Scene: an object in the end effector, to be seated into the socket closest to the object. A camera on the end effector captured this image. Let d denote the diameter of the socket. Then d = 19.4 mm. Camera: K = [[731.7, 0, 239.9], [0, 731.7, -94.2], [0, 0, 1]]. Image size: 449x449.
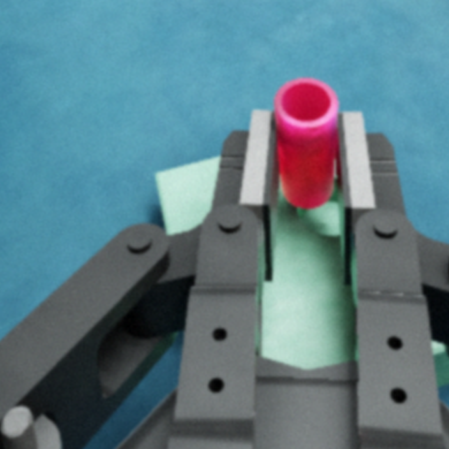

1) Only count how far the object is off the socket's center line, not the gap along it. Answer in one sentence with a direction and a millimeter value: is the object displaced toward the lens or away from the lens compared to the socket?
It is displaced 2.5 mm away from the lens.

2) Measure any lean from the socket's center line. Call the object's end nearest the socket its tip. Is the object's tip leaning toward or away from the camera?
It's leaning away from the camera.

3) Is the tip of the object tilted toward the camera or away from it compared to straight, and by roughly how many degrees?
Away from the camera, 6°

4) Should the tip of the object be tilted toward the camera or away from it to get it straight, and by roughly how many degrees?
Toward the camera, 6°

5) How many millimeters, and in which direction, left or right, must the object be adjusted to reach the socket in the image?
6.5 mm, right
